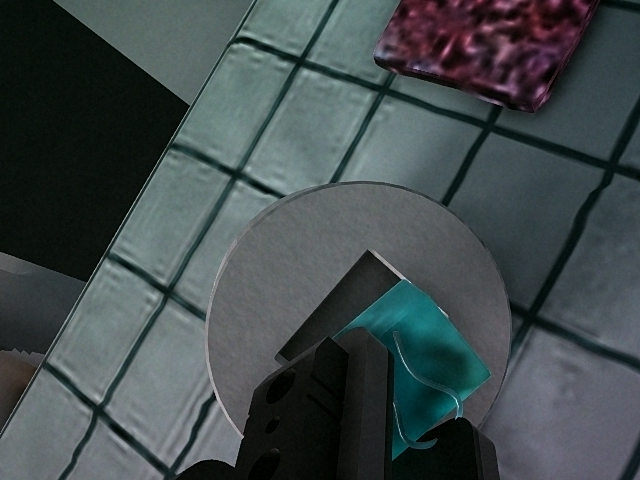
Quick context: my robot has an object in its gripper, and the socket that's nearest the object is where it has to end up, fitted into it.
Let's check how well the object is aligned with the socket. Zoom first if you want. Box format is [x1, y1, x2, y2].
[200, 170, 510, 480]
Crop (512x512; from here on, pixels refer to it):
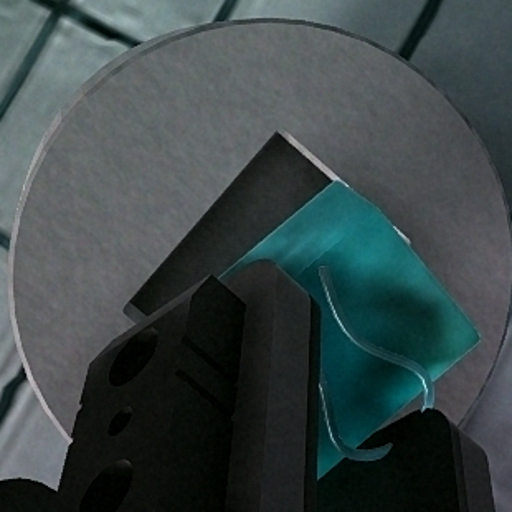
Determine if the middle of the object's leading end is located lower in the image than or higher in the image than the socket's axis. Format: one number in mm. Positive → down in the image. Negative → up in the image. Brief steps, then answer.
Leading end at [291, 305], socket at [268, 276]
Gap along the axis ≈ 9.5 mm
Pushed straight in, it lands at [277, 289]
Its miss has a component of 13.6 px down in the image
Scale that way ≈ 7.52 px/mm
Offset = 13.6 / 7.52 = 1.8 mm
=> 1.8
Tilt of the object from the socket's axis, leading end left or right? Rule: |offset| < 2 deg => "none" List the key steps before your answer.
Leading end at [291, 305]
20 mm back along its center line: [347, 368]
If it were straight, that would be at [326, 345]
The difference has a component of 22.2 px right
At about 9.11 px/mm, that's 22.2 / 9.11 = 2.4 mm
Its tail end leans asin(2.4 / 20) = 7° that way, so its leading end points left
=> Left
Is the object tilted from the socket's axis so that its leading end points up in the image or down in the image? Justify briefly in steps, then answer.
Leading end at [291, 305]
20 mm back along its center line: [347, 368]
If it were straight, that would be at [326, 345]
The difference has a component of 23.9 px down in the image
At about 9.15 px/mm, that's 23.9 / 9.15 = 2.6 mm
Its tail end leans asin(2.6 / 20) = 7° that way, so its leading end points up in the image
=> Up
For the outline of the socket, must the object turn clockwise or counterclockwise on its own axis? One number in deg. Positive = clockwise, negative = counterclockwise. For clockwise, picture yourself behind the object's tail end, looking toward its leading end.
-10
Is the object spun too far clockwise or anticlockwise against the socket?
clockwise
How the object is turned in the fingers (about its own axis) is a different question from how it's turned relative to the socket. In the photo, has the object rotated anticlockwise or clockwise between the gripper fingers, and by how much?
It has rotated 9° clockwise between the fingers.
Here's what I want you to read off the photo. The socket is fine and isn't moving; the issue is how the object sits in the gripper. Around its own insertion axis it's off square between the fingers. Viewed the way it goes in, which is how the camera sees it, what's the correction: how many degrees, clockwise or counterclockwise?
9 degrees counterclockwise
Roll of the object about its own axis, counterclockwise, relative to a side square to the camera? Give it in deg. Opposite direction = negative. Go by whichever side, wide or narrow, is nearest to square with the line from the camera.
-3
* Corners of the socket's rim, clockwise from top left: [280, 126], [412, 242], [256, 424], [120, 310]
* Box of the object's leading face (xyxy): [156, 175, 419, 431]
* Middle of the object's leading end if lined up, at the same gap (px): [281, 291]
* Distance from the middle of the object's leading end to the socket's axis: 2.2 mm
